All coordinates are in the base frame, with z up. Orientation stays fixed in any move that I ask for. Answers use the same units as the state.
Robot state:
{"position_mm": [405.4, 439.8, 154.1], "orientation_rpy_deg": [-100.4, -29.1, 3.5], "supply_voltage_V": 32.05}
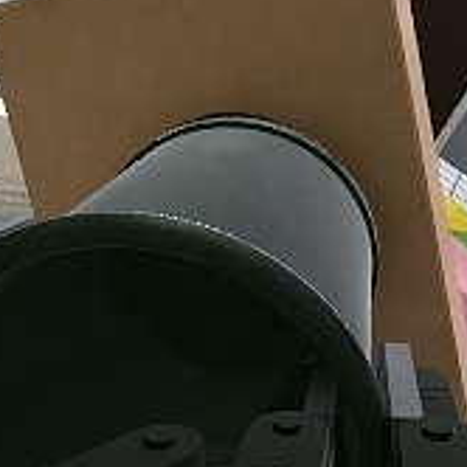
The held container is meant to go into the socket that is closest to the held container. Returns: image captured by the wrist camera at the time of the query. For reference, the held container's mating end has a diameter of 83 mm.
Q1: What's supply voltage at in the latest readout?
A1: 32.05 V
